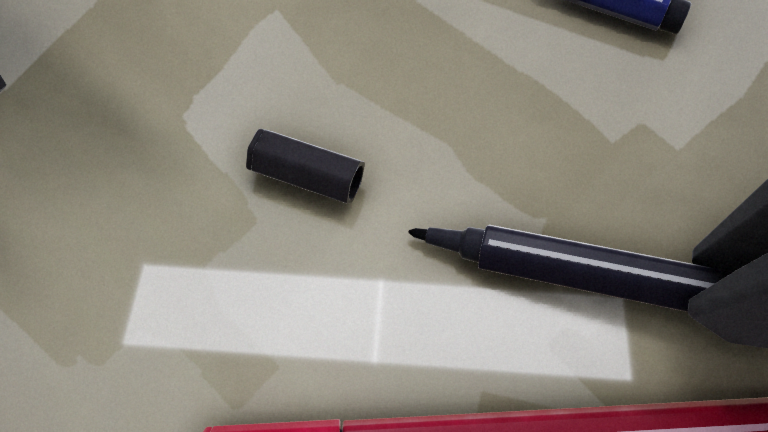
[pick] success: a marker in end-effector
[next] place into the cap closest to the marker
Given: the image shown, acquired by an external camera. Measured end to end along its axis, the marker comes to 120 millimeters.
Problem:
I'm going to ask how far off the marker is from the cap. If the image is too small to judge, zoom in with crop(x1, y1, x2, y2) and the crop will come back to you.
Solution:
crop(310, 120, 560, 370)
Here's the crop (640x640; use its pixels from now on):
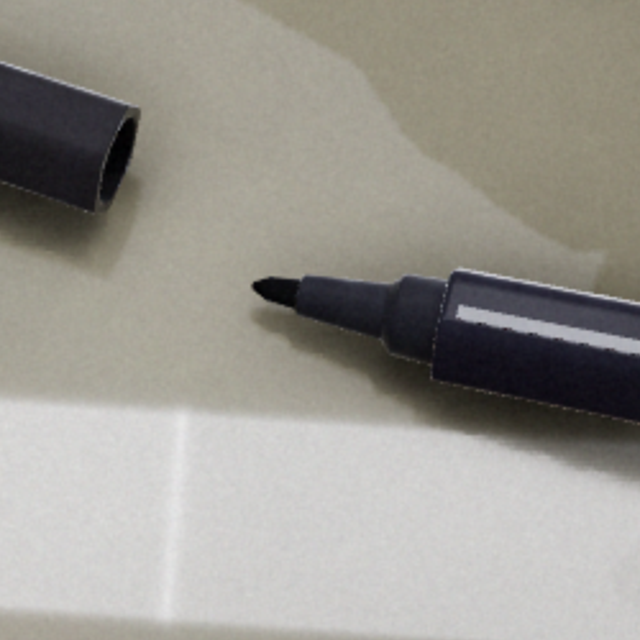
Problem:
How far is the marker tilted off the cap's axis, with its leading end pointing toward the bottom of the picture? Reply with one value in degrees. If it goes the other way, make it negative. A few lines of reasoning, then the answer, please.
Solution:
Leading end at (251, 285)
20 mm back along its center line: (470, 328)
If it were straight, that would be at (463, 357)
The difference has a component of 29.8 px toward the top of the picture
At about 11.33 px/mm, that's 29.8 / 11.33 = 2.6 mm
Its rear end leans asin(2.6 / 20) = 7° that way, so its leading end points toward the bottom of the picture
=> 7
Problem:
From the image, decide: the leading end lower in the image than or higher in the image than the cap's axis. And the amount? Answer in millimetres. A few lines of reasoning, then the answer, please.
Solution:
Leading end at (251, 285), cap at (117, 160)
Gap along the axis ≈ 15.5 mm
Pushed straight in, it lands at (93, 231)
Its miss has a component of 75.0 px toward the bottom of the picture
Scale that way ≈ 10.88 px/mm
Offset = 75.0 / 10.88 = 6.9 mm
=> 6.9 mm lower
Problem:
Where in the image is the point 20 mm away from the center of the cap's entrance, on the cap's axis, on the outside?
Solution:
(323, 228)
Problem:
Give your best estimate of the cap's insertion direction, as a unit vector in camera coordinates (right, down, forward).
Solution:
[-0.93, -0.32, 0.18]
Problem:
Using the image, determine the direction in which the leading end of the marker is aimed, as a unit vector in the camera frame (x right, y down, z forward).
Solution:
[-0.96, -0.19, 0.22]
